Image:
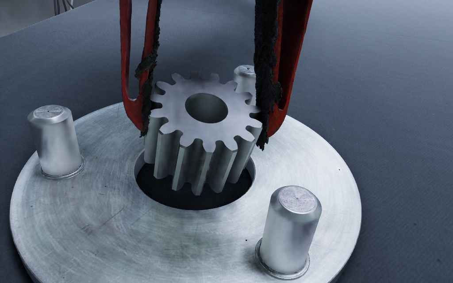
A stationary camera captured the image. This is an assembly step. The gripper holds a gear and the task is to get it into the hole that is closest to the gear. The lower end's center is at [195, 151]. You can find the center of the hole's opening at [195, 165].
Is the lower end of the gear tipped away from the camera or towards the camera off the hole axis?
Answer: Away
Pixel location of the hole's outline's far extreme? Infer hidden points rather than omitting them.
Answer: [196, 133]
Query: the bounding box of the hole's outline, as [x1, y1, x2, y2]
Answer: [134, 133, 254, 209]
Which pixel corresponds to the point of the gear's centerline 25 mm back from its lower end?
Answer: [206, 107]
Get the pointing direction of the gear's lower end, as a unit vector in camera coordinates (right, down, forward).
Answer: [-0.22, 0.65, 0.73]
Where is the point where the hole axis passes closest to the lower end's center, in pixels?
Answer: [195, 151]
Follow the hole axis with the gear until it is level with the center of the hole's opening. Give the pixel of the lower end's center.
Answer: [195, 166]
